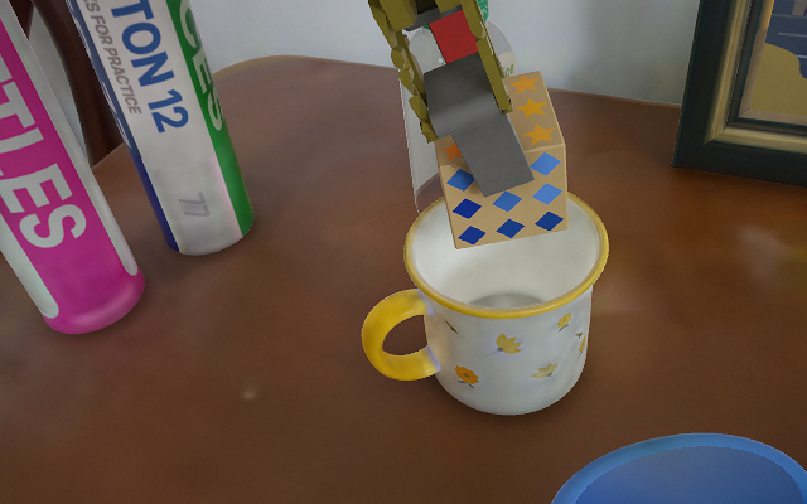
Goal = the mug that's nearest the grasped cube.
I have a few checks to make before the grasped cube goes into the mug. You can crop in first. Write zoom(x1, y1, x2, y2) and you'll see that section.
zoom(350, 60, 720, 430)
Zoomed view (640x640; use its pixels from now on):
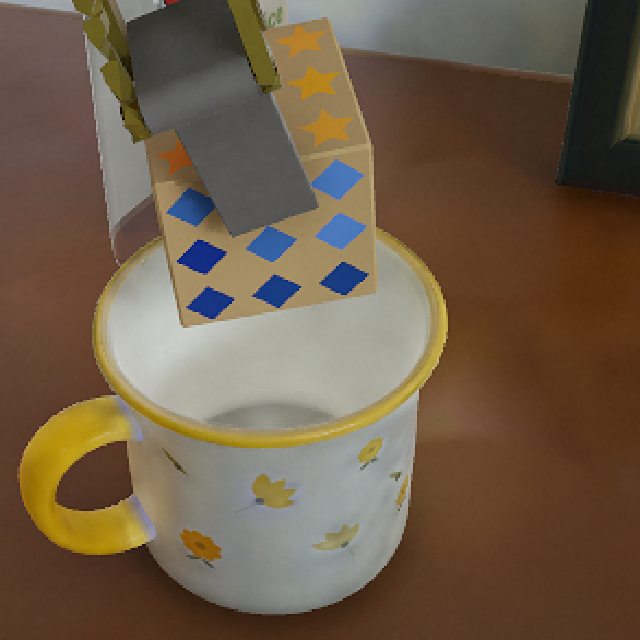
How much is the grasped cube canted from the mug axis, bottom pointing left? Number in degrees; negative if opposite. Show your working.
Bottom at (263, 244)
10 mm back along its center line: (260, 220)
If it were straight, that would be at (263, 217)
The difference has a component of 2.4 px left
At about 3.48 px/mm, that's 2.4 / 3.48 = 0.7 mm
Its rear end leans asin(0.7 / 10) = 4° that way, so its bottom points right
Answer: -4
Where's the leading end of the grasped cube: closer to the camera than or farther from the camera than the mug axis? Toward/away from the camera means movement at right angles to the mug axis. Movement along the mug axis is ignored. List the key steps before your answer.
Bottom at (263, 244), mug at (266, 311)
Gap along the axis ≈ 13.9 mm
Pushed straight in, it lands at (265, 280)
Its miss has a component of 31.0 px farther from the camera
Scale that way ≈ 2.2 px/mm
Offset = 31.0 / 2.2 = 14.1 mm
Answer: farther
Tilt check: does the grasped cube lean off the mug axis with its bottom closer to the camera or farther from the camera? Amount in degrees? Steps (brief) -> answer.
If it were straight, the grasped cube would be seen about 51° from end-on
It's seen about 45° from end-on
Its rear end leans 51 - 45 = 6° closer to the camera, so its bottom points farther from the camera
Answer: 6 degrees farther
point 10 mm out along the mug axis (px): (265, 285)
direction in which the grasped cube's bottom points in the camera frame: [0.19, 0.65, 0.74]
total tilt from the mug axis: 8 degrees
